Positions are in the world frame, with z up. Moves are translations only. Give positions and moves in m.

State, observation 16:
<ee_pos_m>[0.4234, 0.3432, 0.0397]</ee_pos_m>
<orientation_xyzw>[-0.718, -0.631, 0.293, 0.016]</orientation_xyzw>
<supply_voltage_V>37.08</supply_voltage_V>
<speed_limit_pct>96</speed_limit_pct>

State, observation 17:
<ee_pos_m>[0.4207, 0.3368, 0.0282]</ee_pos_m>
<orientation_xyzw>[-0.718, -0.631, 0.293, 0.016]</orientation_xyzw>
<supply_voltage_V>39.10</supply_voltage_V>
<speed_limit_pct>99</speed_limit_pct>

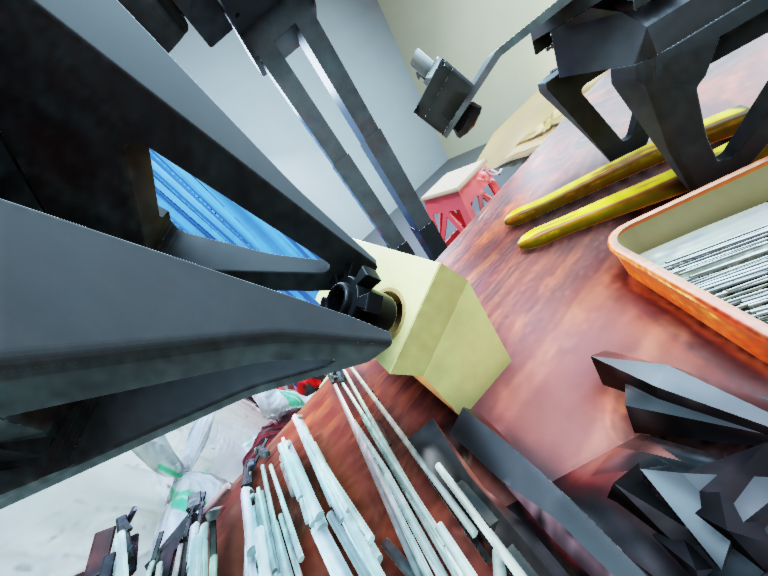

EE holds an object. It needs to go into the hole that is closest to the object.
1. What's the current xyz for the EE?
[0.4207, 0.3368, 0.0282]

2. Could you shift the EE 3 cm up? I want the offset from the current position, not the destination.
[0.0000, 0.0000, 0.0300]

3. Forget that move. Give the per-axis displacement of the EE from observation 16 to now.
[-0.0027, -0.0064, -0.0115]
